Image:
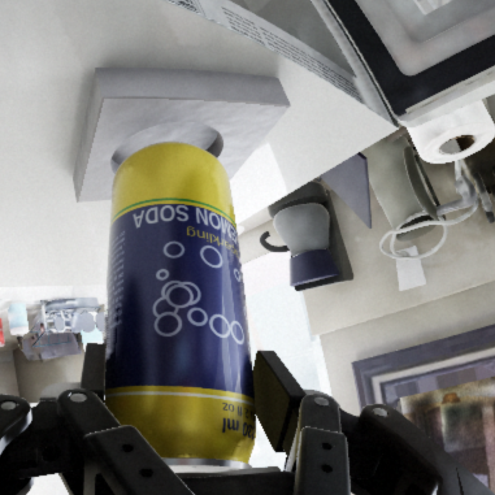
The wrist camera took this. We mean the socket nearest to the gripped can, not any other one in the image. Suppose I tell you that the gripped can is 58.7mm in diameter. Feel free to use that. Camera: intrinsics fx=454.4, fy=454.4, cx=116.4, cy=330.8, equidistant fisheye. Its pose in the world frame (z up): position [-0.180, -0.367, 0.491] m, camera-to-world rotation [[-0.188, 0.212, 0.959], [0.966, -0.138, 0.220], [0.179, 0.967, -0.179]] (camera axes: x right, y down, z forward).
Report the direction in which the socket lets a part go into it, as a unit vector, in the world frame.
[0.00, 0.00, -1.00]
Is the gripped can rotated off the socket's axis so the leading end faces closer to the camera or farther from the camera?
farther
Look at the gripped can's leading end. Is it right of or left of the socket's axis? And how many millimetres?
1.4 mm left
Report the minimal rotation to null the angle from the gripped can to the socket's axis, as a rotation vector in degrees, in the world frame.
[-15, 13, 0]
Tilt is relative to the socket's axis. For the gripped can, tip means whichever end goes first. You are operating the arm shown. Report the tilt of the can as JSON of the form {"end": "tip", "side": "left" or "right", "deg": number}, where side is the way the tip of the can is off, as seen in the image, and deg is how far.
{"end": "tip", "side": "right", "deg": 8}
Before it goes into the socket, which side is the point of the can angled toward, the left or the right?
It's angled toward the right.
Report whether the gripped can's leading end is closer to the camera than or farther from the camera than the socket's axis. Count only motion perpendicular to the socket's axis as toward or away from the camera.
closer
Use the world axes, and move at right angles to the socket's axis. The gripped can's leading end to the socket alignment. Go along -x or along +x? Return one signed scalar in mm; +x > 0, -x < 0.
8.3
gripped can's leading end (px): [170, 177]
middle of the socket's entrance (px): [167, 156]
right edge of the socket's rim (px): [223, 143]
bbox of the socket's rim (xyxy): [110, 121, 223, 184]
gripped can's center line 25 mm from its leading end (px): [172, 214]
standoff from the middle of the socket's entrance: 18.8 mm
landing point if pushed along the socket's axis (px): [162, 147]
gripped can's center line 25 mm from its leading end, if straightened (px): [181, 221]
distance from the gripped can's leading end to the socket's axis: 9.8 mm
